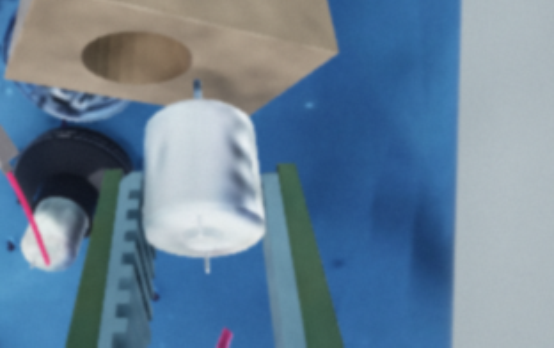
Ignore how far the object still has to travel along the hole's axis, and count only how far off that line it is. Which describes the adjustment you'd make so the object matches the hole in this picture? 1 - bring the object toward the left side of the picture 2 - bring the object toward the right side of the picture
1
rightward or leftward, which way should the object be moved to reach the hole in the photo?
leftward
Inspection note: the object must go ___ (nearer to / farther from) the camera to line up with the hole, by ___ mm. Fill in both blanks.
Nearer to, 3.5 mm
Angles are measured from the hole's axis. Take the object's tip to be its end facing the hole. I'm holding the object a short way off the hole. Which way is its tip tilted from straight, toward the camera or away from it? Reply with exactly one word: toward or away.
away
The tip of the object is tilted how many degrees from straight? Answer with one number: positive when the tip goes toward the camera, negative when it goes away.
-11°
